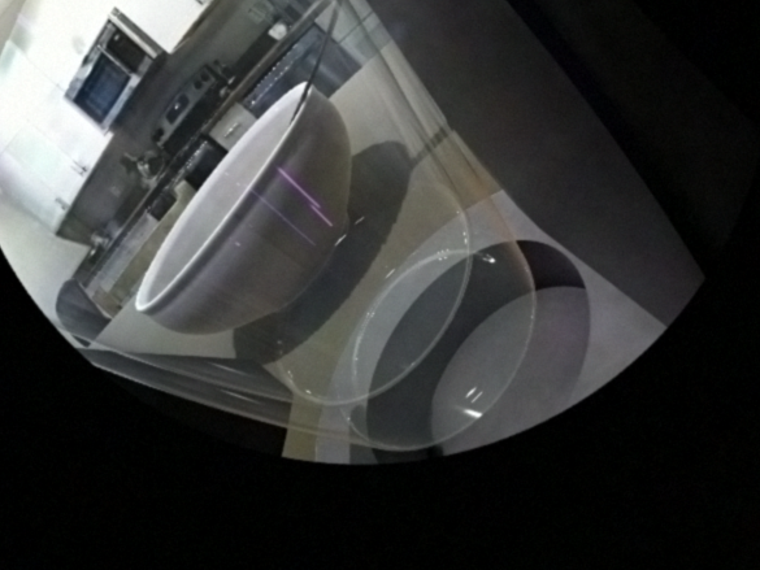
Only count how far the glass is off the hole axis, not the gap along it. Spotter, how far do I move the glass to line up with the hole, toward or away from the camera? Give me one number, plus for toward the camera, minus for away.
+5 mm
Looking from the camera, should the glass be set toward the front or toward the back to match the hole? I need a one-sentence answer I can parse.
It should be set toward the front.
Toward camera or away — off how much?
5 mm away from the camera.
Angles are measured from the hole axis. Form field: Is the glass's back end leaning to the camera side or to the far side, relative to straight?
The back end leans 8° to the camera side.
